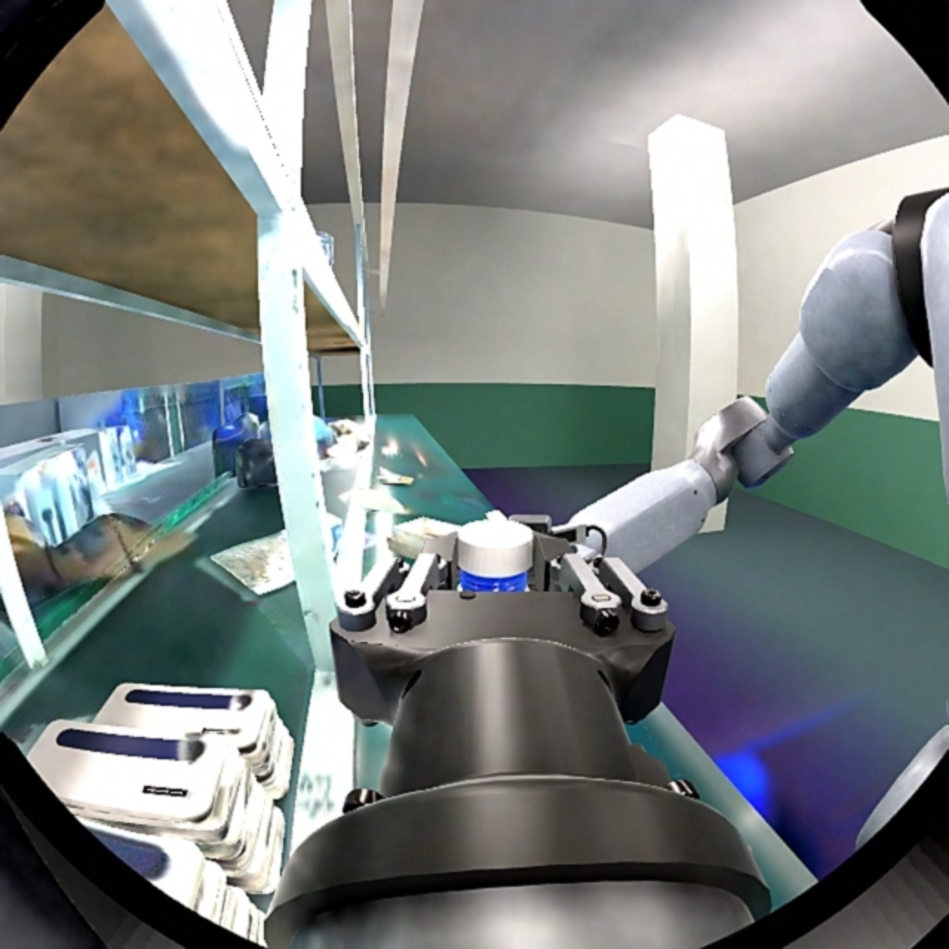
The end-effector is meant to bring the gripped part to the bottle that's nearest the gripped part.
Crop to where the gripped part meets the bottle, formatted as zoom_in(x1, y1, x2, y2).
zoom_in(420, 510, 570, 660)
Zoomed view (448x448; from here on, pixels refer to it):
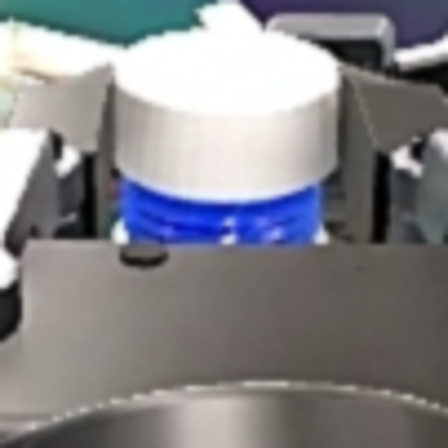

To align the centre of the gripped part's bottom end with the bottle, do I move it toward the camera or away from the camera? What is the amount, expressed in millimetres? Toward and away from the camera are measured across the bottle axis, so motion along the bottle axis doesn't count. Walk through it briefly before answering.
Leading end at (224, 153), bottle at (222, 166)
Gap along the axis ≈ 1.6 mm
Pushed straight on, it lands at (224, 162)
Its miss has a component of 3.9 px away from the camera
Scale that way ≈ 2.37 px/mm
Offset = 3.9 / 2.37 = 1.6 mm
Answer: toward, 1.6 mm

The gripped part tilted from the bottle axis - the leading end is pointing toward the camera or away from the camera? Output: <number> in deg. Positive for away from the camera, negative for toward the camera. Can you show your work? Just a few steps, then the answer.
Leading end at (224, 153)
10 mm back along its center line: (225, 95)
If it were straight, that would be at (225, 94)
The difference has a component of 0.6 px toward the camera
At about 2.12 px/mm, that's 0.6 / 2.12 = 0.3 mm
Its upper end leans asin(0.3 / 10) = 2° that way, so its leading end points away from the camera
Answer: 2

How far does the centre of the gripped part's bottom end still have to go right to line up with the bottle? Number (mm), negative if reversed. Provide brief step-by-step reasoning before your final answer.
Leading end at (224, 153), bottle at (222, 166)
Gap along the axis ≈ 1.6 mm
Pushed straight on, it lands at (224, 162)
Its miss has a component of 2.1 px right
Scale that way ≈ 6.26 px/mm
Offset = 2.1 / 6.26 = 0.3 mm
Answer: -0.3
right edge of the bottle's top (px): (316, 167)
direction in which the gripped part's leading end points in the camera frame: [-0.01, 0.97, 0.23]
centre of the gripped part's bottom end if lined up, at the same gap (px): (222, 156)
